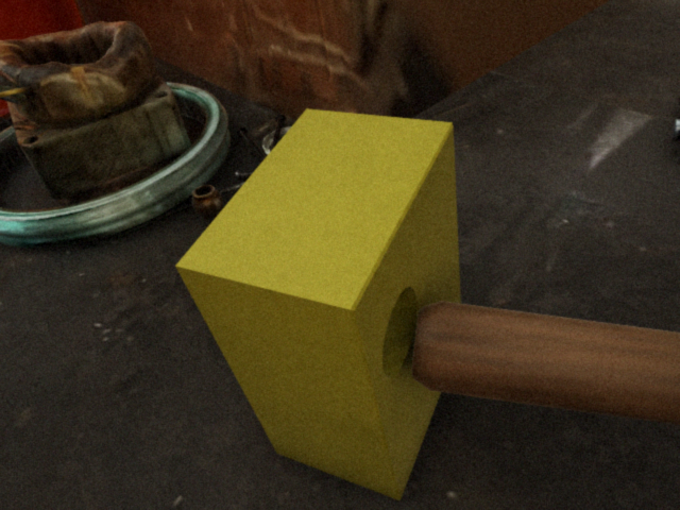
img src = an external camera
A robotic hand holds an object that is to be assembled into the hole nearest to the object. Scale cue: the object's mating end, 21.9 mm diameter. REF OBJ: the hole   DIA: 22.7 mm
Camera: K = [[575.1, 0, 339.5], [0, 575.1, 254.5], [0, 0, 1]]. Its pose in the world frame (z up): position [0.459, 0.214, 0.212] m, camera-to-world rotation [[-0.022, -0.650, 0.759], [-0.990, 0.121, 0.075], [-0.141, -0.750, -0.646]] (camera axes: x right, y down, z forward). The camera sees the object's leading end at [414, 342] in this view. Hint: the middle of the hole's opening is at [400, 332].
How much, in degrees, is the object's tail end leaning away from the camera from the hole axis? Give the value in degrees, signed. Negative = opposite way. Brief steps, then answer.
If it were straight, the object would be seen about 75° from end-on
It's seen about 90° from end-on
Its tail end leans 90 - 75 = 15° away from the camera, so its leading end points towards the camera
Answer: 15

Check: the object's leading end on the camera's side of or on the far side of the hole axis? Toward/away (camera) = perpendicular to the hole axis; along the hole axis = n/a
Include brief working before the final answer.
Leading end at [414, 342], hole at [400, 332]
Gap along the axis ≈ 3.3 mm
Pushed straight in, it lands at [402, 339]
Its miss has a component of 3.4 px away from the camera
Scale that way ≈ 1.16 px/mm
Offset = 3.4 / 1.16 = 2.9 mm
Answer: Far side

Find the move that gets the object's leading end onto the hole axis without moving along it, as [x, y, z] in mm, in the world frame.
[-0.6, 0.3, 3.3]

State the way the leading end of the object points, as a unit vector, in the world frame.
[0.20, 0.97, 0.14]

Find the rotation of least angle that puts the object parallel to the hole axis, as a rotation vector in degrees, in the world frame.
[-7, 4, -15]

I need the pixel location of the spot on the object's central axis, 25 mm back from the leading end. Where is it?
[518, 356]

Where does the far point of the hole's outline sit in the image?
[412, 335]

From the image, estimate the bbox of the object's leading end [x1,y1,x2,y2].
[410, 305, 419, 379]

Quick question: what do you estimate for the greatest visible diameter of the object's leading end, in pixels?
75 px

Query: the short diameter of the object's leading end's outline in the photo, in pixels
1 px

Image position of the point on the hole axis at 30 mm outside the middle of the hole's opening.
[525, 364]

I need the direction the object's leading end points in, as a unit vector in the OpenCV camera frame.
[-0.98, -0.12, 0.14]

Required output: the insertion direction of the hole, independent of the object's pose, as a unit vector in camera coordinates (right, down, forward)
[-0.89, -0.19, 0.41]

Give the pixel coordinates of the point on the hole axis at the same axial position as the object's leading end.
[413, 335]

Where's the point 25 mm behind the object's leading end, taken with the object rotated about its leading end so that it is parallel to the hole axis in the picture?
[517, 369]
